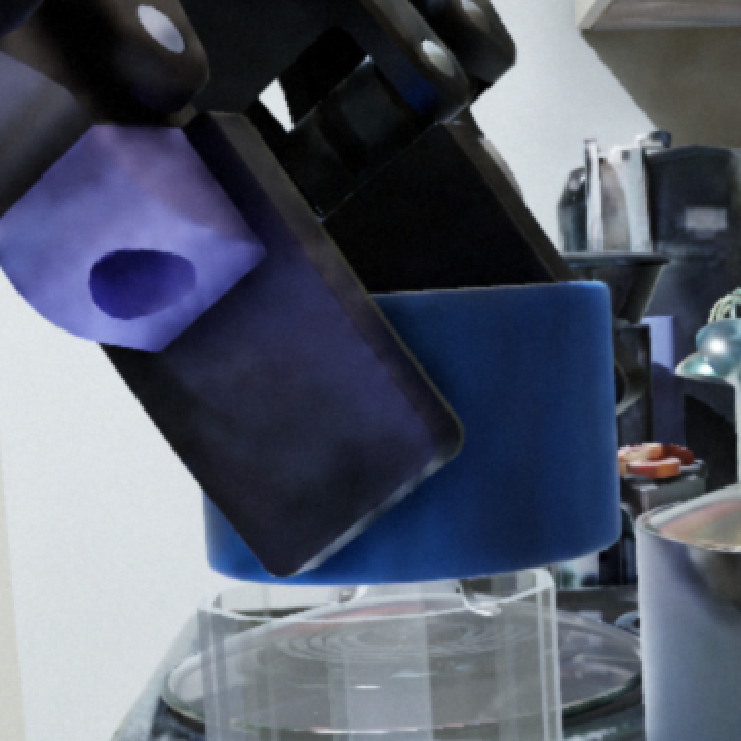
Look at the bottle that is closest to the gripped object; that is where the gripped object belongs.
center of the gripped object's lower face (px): (416, 555)
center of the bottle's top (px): (377, 588)
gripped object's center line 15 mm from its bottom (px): (407, 408)
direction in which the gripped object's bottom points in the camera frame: [0.05, 0.99, 0.11]
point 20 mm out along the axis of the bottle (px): (364, 390)
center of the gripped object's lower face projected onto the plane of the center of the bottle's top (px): (417, 584)
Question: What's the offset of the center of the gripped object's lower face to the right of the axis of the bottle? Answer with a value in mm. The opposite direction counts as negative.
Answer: +4.1
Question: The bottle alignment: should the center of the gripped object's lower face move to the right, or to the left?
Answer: left
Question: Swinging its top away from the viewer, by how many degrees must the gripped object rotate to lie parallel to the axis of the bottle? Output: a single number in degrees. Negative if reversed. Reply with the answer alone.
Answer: -1
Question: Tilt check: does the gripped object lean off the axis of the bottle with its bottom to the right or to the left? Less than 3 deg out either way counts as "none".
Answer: none
